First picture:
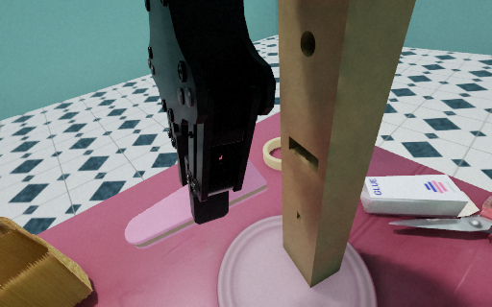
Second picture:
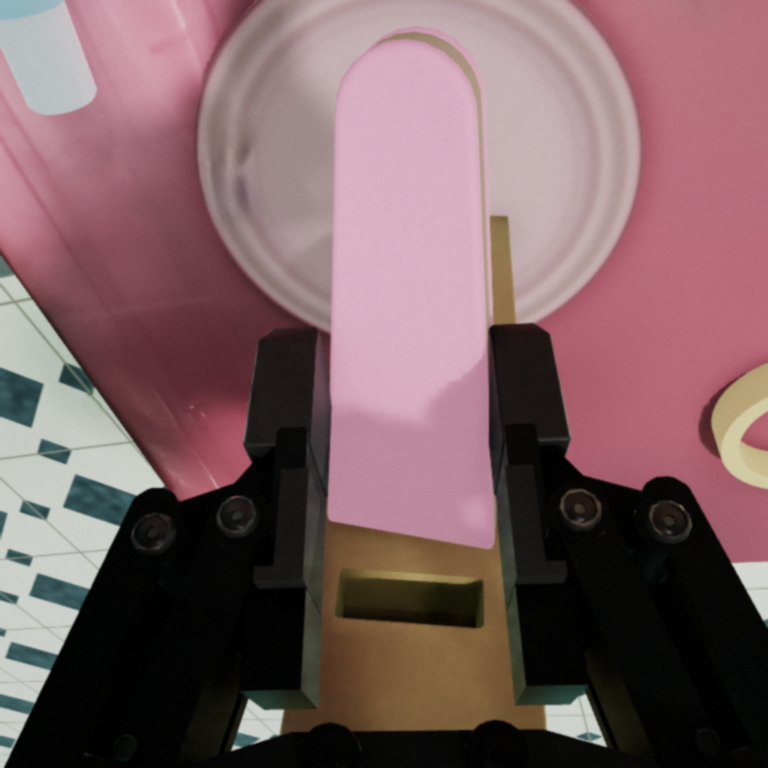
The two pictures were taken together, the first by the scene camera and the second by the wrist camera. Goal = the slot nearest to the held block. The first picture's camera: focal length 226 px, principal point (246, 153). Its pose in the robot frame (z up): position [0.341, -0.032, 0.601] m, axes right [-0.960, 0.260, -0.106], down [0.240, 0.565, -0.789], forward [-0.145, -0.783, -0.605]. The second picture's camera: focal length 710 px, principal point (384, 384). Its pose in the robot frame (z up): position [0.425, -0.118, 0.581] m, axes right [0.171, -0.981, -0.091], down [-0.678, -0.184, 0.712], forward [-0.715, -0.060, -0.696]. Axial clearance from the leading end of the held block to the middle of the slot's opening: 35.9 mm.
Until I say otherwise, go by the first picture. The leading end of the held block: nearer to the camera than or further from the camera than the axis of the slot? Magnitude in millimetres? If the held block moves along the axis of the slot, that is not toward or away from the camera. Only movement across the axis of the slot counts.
nearer, 2 mm
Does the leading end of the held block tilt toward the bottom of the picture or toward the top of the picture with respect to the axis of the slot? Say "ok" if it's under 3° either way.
up
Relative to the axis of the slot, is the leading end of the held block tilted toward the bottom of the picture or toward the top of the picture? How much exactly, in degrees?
up, 7°
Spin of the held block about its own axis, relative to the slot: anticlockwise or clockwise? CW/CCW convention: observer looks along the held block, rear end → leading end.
clockwise
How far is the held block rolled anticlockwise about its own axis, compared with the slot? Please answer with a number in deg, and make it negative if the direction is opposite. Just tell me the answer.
-10
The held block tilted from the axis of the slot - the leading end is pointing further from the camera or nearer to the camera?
nearer
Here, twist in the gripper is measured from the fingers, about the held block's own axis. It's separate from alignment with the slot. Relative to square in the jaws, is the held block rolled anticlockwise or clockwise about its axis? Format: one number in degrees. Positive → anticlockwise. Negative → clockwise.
-14
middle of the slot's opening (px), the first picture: (302, 153)
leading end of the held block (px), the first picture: (254, 169)
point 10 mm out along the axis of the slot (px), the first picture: (289, 158)
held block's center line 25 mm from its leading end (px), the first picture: (219, 188)
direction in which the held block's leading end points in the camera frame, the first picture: [0.87, -0.45, 0.22]
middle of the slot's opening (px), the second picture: (410, 597)
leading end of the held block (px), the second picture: (413, 517)
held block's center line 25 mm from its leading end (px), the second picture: (414, 412)
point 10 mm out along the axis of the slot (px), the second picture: (411, 574)
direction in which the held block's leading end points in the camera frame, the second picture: [0.02, 0.79, 0.61]
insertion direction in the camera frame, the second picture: [0.00, 0.70, 0.71]
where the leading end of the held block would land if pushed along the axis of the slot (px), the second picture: (408, 610)
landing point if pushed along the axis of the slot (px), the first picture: (302, 150)
